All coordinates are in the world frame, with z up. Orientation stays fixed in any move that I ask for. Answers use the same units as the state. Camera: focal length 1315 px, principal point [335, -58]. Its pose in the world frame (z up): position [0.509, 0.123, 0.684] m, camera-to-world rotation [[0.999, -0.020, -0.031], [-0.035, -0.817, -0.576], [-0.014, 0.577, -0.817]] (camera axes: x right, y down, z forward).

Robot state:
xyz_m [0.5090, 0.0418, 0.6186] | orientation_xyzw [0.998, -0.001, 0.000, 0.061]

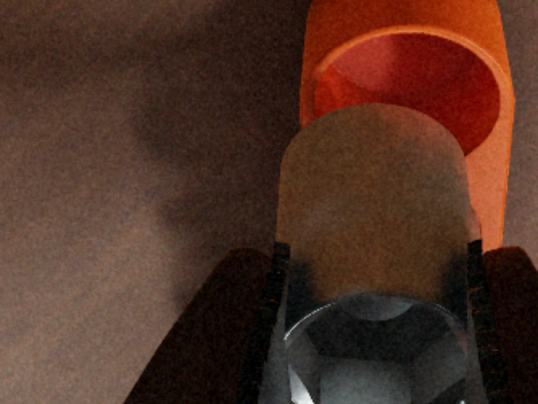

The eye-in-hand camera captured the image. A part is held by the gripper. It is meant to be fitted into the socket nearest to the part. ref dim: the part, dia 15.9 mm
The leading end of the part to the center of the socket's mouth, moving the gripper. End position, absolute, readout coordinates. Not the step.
[0.5120, 0.0448, 0.6137]
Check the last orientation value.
[0.998, -0.001, 0.000, 0.061]
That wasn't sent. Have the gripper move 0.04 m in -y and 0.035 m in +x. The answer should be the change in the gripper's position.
[0.0350, -0.0400, 0.0000]
